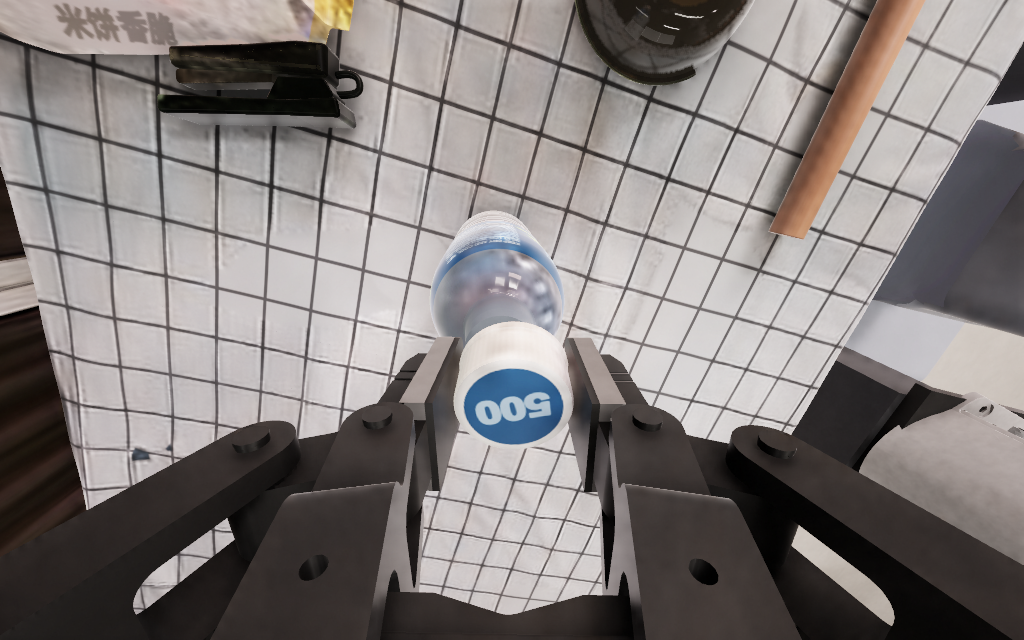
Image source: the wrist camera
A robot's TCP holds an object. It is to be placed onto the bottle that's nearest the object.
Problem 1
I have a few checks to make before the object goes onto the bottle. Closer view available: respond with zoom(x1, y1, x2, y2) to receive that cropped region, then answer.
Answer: zoom(420, 260, 600, 440)
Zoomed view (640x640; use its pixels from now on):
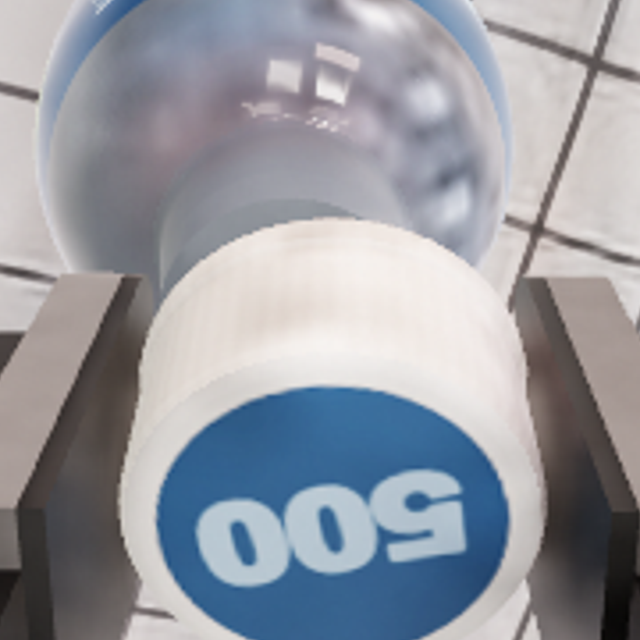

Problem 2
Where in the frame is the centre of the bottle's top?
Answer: [288, 320]

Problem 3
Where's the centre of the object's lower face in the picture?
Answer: [333, 385]

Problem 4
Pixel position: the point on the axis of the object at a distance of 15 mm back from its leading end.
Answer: [332, 509]

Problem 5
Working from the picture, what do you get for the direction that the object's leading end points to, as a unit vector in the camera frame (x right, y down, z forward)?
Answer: [0.01, -0.47, 0.88]

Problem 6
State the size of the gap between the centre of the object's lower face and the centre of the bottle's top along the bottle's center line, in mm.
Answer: 18.4 mm

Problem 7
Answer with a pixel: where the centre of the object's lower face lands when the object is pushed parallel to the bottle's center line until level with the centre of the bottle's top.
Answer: [320, 291]

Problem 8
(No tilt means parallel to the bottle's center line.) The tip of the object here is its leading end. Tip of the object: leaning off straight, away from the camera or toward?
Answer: Toward

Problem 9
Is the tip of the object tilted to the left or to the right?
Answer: The tip is tilted to the right.

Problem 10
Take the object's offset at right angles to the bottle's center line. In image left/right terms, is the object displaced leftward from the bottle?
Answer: No

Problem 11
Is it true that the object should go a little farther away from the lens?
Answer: Yes

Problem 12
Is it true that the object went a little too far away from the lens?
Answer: No
